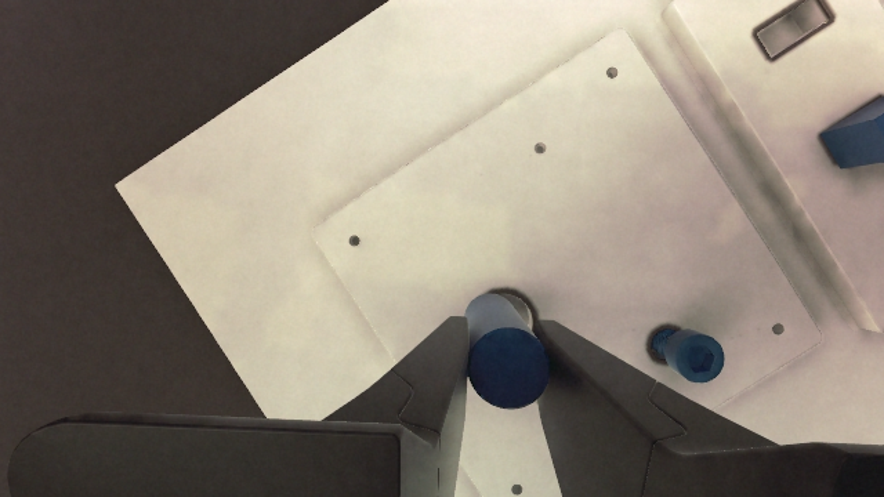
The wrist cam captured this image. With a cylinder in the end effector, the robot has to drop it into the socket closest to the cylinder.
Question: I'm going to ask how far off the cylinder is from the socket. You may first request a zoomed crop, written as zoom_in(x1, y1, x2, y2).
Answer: zoom_in(420, 260, 570, 410)
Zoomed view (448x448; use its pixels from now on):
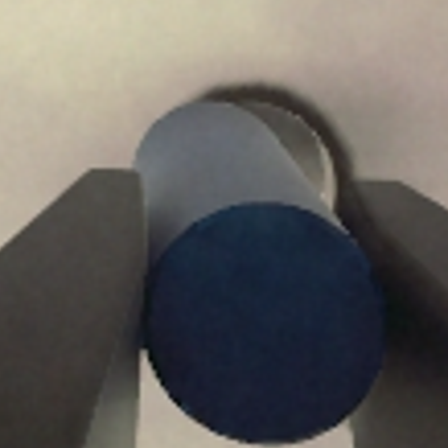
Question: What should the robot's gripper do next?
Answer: Shift the cylinder 4.0 mm right and 1.6 mm toward the bottom of the picture. Then push it straight in.
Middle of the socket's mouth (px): (247, 190)
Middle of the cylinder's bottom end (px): (210, 180)
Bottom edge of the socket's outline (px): (246, 280)
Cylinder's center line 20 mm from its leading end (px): (227, 225)
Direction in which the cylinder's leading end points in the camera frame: [0.03, -0.04, 1.00]
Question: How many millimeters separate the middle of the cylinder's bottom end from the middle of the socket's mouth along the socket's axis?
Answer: Can't tell exactly from nearly end-on: roughly 0 to 6 mm. A look from the side would settle it.
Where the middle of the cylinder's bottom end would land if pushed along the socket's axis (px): (207, 174)
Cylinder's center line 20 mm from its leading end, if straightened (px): (228, 224)
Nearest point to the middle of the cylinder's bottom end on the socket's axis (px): (250, 197)
